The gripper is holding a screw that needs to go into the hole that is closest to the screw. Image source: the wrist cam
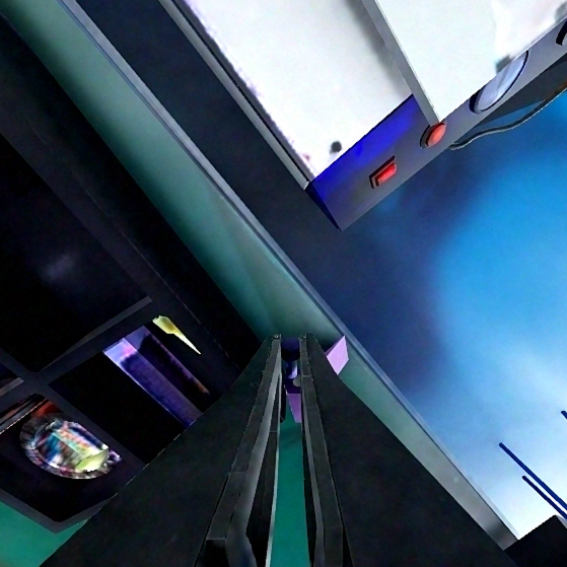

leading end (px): (291, 375)
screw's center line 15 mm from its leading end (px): (290, 347)
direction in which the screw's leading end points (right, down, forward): [0.00, 0.93, 0.38]
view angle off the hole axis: 48.2°
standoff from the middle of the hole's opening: 2.2 mm
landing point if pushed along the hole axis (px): (292, 379)
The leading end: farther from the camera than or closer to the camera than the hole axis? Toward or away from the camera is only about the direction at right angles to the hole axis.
farther
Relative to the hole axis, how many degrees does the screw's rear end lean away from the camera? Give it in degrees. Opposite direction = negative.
-6.0
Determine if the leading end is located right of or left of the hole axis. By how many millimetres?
left, 3.1 mm
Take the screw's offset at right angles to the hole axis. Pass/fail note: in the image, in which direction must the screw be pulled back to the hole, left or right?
Right
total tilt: 11.8°
